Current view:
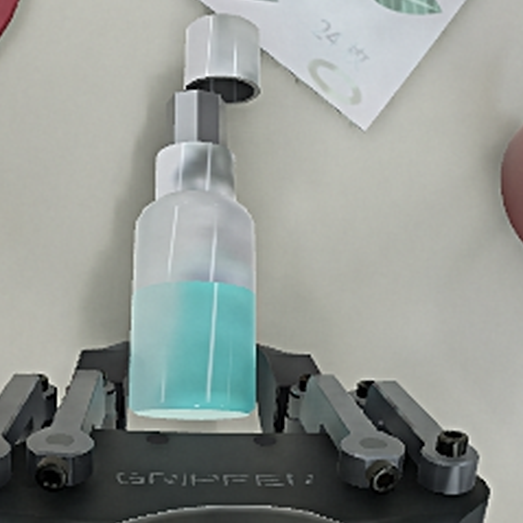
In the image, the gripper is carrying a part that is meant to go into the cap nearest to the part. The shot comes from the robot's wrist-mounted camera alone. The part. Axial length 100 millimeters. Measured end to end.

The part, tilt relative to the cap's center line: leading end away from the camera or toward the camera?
away
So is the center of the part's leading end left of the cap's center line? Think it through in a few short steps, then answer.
Leading end at (196, 104), cap at (222, 91)
Gap along the axis ≈ 3.7 mm
Pushed straight in, it lands at (196, 94)
Its miss has a component of 26.3 px left
Scale that way ≈ 3.03 px/mm
Offset = 26.3 / 3.03 = 8.7 mm
Answer: yes
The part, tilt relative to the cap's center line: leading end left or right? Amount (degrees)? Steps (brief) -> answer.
Leading end at (196, 104)
50 mm back along its center line: (194, 249)
If it were straight, that would be at (192, 254)
The difference has a component of 3.0 px right
At about 3.26 px/mm, that's 3.0 / 3.26 = 0.9 mm
Its back end leans asin(0.9 / 50) = 1° that way, so its leading end points left
Answer: left, 1°
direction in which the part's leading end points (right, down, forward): [0.04, -0.91, 0.41]
